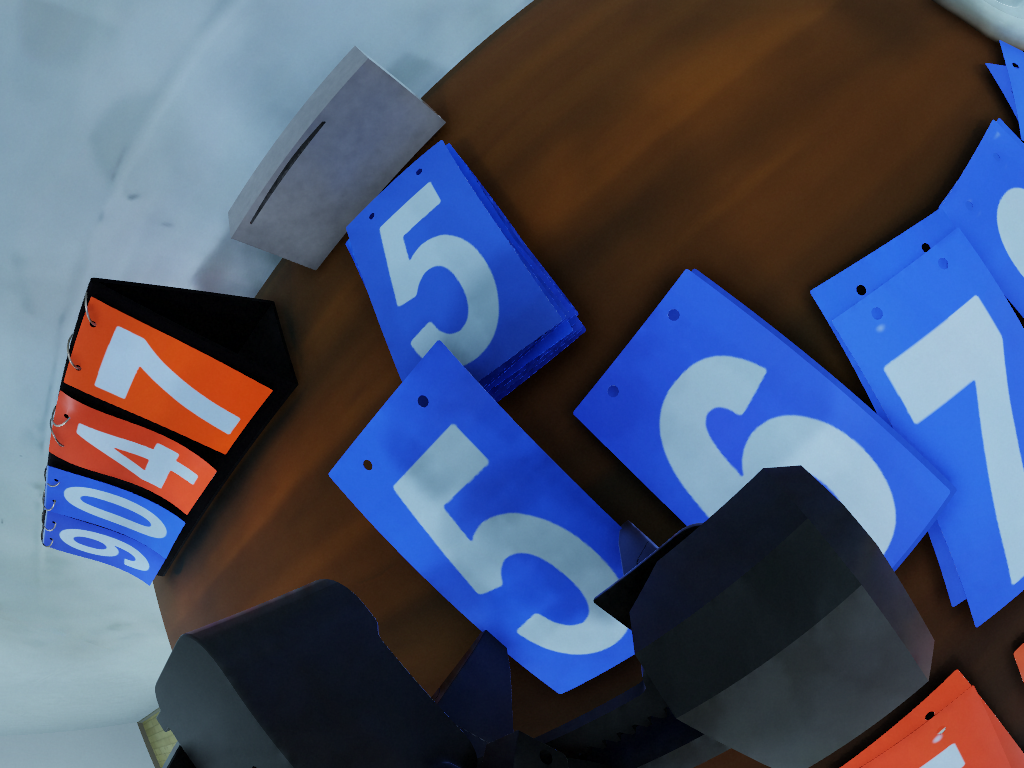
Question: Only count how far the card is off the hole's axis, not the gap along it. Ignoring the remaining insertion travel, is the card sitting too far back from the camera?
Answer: Yes.
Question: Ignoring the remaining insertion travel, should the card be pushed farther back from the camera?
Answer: No.
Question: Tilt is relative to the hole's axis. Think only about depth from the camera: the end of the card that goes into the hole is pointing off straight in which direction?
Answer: Toward the camera
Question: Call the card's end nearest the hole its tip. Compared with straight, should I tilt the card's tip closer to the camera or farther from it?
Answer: Farther from the camera.
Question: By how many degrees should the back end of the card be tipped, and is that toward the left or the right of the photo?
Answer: 19°, toward the left.
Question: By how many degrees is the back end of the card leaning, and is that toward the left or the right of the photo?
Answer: 19°, toward the right.
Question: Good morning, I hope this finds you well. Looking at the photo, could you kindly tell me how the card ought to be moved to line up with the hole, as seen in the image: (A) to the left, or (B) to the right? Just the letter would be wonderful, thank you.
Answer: A
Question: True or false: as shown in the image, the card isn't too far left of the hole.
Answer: True
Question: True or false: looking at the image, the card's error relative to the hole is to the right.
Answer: True
